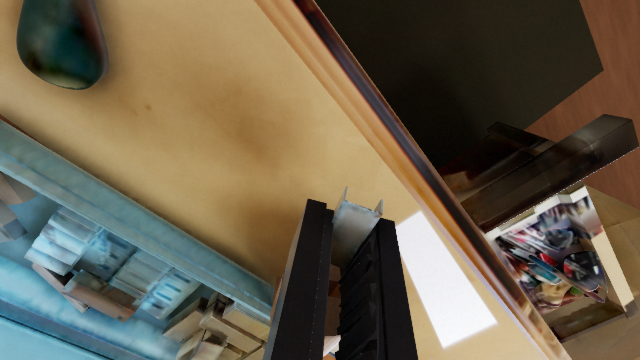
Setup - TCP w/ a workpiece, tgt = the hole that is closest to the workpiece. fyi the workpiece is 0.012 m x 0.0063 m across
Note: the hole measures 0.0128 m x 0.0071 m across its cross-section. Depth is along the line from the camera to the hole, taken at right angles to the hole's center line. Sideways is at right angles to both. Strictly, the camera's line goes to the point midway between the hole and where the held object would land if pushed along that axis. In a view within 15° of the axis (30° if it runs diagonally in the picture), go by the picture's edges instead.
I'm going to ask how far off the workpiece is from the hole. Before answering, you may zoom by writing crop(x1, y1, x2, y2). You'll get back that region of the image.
crop(250, 180, 400, 330)
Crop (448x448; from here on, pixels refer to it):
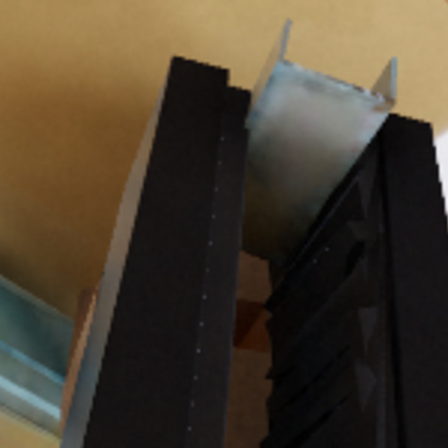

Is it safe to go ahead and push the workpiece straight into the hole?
No. Roll the workpiece 10° counterclockwise, as seen from its rear end. Move the workpiece 4.3 mm right and 1.5 mm to the near side. Then guide it straight in.

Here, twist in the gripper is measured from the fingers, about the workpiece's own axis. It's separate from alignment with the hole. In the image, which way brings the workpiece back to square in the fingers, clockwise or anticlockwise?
anticlockwise

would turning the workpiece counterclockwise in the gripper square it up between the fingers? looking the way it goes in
yes

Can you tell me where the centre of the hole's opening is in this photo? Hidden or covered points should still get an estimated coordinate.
(225, 320)

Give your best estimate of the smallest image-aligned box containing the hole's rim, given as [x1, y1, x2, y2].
[179, 289, 268, 353]

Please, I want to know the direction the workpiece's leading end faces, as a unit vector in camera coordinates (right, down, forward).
[-0.26, 0.70, 0.66]

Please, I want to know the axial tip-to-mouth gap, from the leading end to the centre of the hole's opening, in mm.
18.7 mm

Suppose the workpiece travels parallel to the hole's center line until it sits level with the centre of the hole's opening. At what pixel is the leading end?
(204, 294)

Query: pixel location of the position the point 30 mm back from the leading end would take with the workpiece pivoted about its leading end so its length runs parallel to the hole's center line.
(324, 76)
